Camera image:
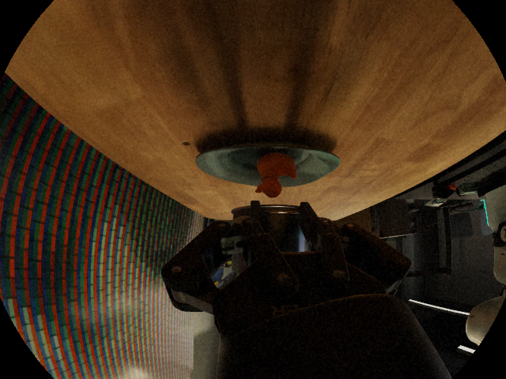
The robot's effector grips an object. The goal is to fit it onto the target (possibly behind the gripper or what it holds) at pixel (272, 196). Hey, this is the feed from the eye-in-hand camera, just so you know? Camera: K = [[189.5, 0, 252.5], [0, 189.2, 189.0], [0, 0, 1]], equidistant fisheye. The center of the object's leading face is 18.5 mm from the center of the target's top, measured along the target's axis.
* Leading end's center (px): (272, 212)
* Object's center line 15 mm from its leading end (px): (272, 225)
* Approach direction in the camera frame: [0.03, -0.96, 0.29]
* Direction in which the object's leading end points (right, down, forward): [0.02, -0.96, 0.28]
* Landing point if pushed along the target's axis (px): (272, 197)
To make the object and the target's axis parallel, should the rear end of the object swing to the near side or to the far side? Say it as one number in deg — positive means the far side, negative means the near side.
-1
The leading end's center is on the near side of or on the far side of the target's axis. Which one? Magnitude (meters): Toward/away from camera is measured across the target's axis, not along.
Hard to tell from this view: probably between 0.0090 m to the near side and 0.0110 m to the far side. I'd look again from closer, or from another side.
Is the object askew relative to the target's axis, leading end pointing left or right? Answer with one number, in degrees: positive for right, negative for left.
0
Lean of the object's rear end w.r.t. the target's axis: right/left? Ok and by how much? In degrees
0°
